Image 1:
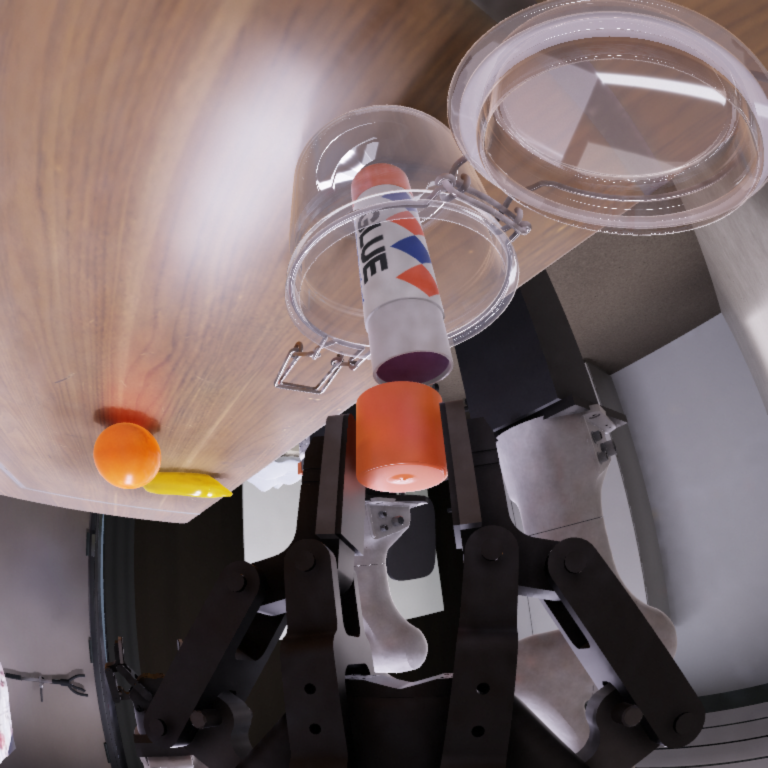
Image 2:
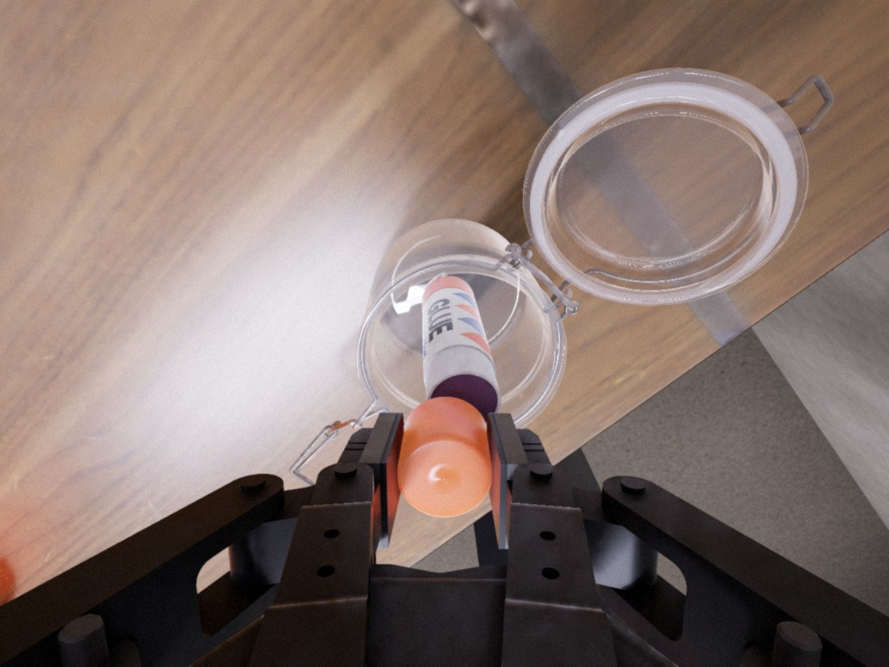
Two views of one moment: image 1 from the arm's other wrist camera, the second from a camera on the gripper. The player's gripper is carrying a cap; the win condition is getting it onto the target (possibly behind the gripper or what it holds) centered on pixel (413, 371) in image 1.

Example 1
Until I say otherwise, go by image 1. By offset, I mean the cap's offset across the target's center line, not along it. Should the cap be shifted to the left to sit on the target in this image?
No
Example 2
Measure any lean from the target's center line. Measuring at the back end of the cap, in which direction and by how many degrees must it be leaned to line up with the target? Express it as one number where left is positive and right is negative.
-4°
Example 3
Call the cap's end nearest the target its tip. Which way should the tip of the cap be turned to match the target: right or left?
Left
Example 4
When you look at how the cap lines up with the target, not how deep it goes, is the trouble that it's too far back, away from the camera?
Yes
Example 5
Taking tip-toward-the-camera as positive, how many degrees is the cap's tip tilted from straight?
-7 degrees
